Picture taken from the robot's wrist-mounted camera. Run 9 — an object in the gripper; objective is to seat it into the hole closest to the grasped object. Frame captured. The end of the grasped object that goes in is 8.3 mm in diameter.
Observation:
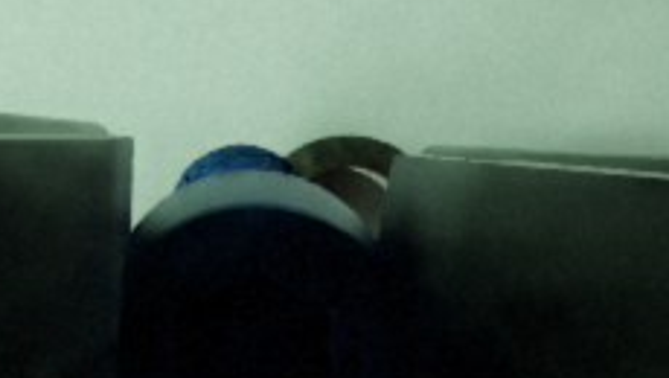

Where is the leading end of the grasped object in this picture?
[241, 214]

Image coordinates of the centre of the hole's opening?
[348, 238]

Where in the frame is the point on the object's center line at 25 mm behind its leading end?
[249, 338]

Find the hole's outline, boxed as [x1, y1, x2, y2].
[277, 167, 420, 310]

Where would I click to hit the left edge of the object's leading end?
[168, 214]

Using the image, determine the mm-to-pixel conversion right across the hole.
16.2

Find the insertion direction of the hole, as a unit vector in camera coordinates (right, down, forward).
[0.05, 0.09, 0.99]

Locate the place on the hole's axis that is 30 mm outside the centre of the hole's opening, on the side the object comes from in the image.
[403, 268]

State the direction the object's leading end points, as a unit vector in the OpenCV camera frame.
[0.05, -0.08, 1.00]

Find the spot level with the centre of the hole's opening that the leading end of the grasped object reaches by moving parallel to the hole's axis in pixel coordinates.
[239, 210]

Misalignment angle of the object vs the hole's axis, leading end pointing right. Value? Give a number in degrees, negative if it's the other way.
0

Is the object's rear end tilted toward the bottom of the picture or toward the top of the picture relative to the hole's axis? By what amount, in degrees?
Down, 10°

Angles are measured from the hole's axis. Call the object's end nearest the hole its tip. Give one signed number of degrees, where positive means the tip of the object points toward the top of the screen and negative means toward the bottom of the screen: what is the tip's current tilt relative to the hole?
10

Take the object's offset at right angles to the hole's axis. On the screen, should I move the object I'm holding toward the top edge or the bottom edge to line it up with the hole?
bottom

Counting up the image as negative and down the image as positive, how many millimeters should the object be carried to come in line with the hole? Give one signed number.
+1.7 mm

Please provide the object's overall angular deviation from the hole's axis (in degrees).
10°
